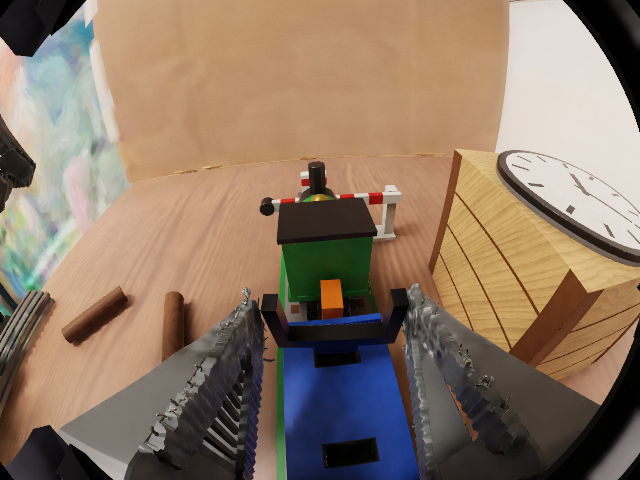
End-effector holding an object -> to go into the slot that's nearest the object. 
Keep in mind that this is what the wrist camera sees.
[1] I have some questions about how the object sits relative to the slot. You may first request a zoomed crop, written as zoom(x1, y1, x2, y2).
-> zoom(260, 240, 410, 390)
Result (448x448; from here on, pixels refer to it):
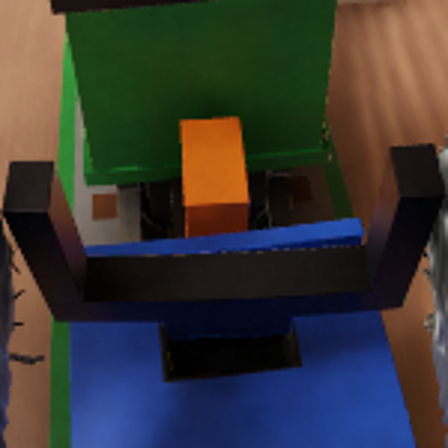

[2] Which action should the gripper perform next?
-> Tilt the object's top 7° further from the camera, pivoting on its lower end. Roll it 5° anticlockwise, as seen from its top. Then push it straight in.

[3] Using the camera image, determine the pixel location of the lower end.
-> (228, 319)

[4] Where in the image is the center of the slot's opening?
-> (229, 345)

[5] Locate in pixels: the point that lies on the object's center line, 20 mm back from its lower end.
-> (226, 266)

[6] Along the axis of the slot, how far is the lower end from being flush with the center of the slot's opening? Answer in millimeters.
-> 10 mm

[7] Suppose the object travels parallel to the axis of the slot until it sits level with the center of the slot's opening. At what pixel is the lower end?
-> (228, 346)

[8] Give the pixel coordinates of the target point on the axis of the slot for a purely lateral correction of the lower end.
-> (229, 319)
